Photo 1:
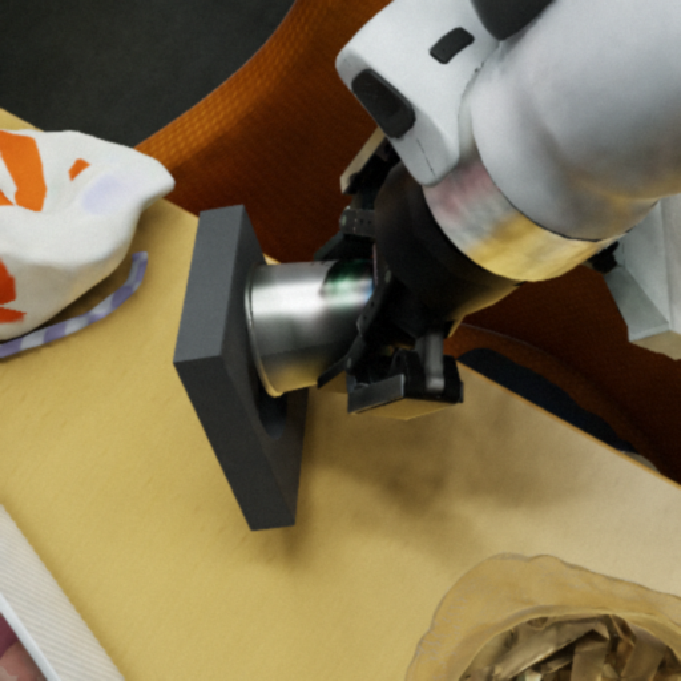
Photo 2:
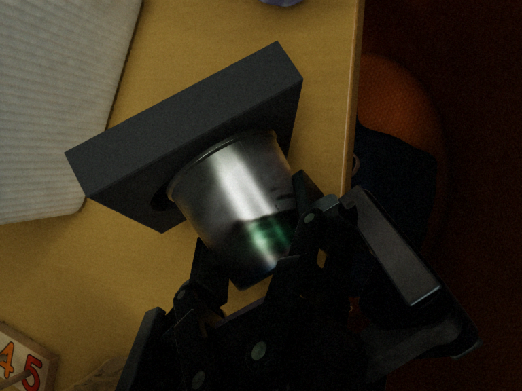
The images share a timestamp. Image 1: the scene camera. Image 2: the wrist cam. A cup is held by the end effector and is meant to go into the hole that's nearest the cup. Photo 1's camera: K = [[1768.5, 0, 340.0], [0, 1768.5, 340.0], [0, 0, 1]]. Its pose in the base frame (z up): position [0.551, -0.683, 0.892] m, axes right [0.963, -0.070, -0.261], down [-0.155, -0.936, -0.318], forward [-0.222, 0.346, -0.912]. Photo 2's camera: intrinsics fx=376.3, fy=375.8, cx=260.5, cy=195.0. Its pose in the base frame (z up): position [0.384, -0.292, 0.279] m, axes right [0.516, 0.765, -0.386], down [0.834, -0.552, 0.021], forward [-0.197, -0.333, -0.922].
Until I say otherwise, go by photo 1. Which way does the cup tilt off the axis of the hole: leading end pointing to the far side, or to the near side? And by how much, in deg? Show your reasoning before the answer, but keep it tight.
If it were straight, the cup would be seen about 75° from end-on
It's seen about 76° from end-on
Its back end leans 76 - 75 = 1° to the far side, so its leading end points to the near side
Final answer: 1° to the near side

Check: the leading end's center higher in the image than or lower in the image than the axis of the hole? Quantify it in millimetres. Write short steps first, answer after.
Leading end at [265, 329], hole at [267, 371]
Gap along the axis ≈ 3.0 mm
Pushed straight in, it lands at [259, 330]
Its miss has a component of 41.6 px toward the top of the picture
Scale that way ≈ 1.99 px/mm
Offset = 41.6 / 1.99 = 20.9 mm
Final answer: 20.9 mm higher

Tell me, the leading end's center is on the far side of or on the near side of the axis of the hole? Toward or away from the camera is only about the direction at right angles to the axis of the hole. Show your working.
Photo 1: leading end at [265, 329], hole at [267, 371]
Photo 2: leading end at [222, 165], hole at [204, 180]
Let g be the gap along the axis, d the offset away from photo 1's camera, and s the offset downward in photo 1
s ≈ -20.9 mm
In photo 1 it looks 2.2 mm out along the axis: 0.96 g + 0.27 d = 2.2
In photo 2 it looks 12.5 mm across the axis (right is positive): 0.73 d - 0.68 s = 12.5
Solving: g = 3.0 mm, d = -2.3 mm
Final answer: Near side

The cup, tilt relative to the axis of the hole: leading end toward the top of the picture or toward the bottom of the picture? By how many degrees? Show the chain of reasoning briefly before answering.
Leading end at [265, 329]
30 mm back along its center line: [323, 320]
If it were straight, that would be at [322, 320]
The difference has a component of 0.1 px toward the bottom of the picture
At about 2.01 px/mm, that's 0.1 / 2.01 = 0.0 mm
Its back end leans asin(0.0 / 30) = 0° that way
Final answer: 0°
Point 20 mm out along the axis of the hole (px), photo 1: [305, 365]
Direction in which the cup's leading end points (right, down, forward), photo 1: [-0.97, 0.15, 0.21]
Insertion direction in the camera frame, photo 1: [-0.96, 0.15, 0.22]
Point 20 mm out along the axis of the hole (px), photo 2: [221, 208]
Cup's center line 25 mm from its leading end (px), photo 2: [245, 203]
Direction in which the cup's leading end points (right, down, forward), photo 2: [-0.52, -0.83, 0.18]
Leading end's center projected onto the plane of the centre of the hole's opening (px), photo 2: [219, 161]

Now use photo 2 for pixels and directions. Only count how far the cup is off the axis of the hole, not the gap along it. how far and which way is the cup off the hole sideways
13.0 mm right

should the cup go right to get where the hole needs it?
no
